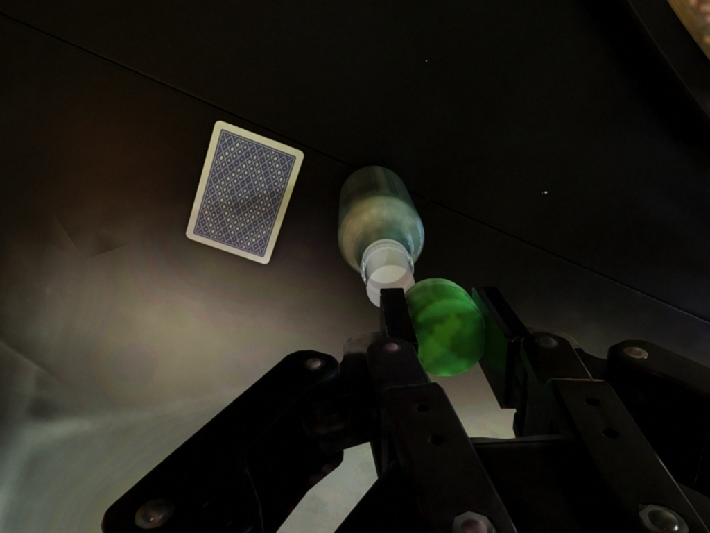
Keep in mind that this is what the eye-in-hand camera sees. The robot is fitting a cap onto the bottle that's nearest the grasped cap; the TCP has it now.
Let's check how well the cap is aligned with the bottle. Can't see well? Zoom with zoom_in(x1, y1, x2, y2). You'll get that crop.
zoom_in(300, 150, 540, 390)
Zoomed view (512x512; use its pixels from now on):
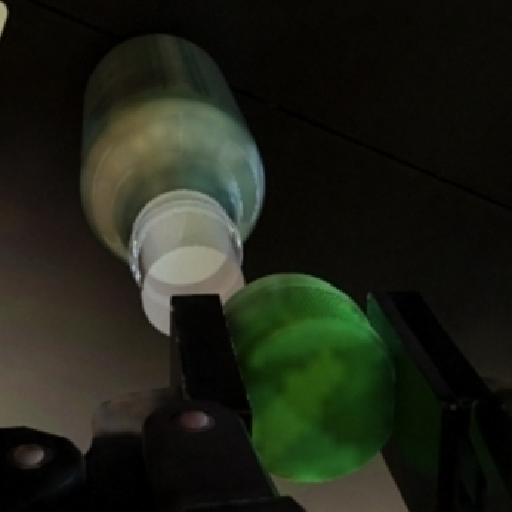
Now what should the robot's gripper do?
Swing the cap's back end 3 degrees left and 7 degrees to the far side, pivoting on its leading end. Shift the cap 0.013 m left and 0.007 m to the far side. Then guide it straight on.
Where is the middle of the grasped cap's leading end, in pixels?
[285, 348]
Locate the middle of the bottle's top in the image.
[193, 294]
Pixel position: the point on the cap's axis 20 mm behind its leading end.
[310, 396]
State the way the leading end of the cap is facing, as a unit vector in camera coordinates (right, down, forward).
[-0.02, -0.24, 0.97]
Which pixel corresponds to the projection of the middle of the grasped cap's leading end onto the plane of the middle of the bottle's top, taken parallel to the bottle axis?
[250, 245]
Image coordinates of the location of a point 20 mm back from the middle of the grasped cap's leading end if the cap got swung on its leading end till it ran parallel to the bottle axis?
[307, 411]
